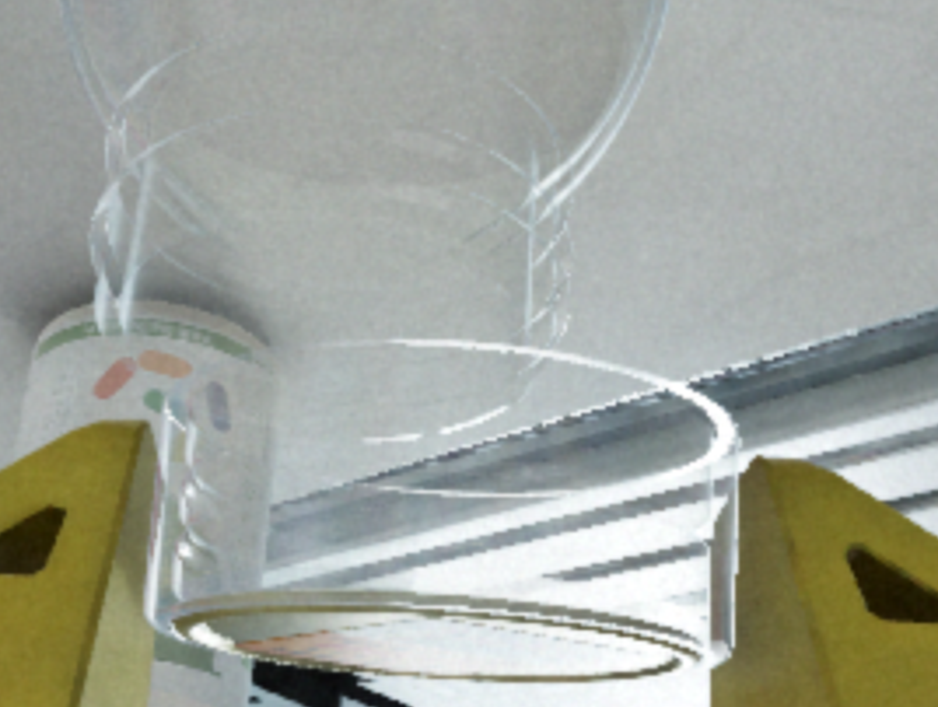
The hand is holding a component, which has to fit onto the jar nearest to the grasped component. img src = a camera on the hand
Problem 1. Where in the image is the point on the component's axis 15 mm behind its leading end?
[435, 649]

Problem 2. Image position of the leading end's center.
[448, 431]

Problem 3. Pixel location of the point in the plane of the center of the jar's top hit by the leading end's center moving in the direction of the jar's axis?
[454, 331]

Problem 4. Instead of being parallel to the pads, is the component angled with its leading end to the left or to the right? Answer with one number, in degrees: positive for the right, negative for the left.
1

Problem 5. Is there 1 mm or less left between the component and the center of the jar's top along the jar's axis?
no

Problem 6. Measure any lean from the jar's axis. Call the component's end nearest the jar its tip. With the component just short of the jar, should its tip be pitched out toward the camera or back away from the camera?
Back away from the camera

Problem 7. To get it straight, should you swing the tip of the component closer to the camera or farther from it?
farther

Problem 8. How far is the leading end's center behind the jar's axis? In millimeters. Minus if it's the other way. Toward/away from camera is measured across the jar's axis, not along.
-3

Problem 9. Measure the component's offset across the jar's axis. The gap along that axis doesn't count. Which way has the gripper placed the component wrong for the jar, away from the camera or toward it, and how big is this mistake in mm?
Toward the camera, 3 mm.

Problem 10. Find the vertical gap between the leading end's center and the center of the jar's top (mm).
8 mm

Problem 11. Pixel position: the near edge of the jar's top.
[324, 209]

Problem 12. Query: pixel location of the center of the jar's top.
[324, 342]

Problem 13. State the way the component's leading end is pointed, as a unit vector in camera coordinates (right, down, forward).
[0.07, -0.97, 0.22]
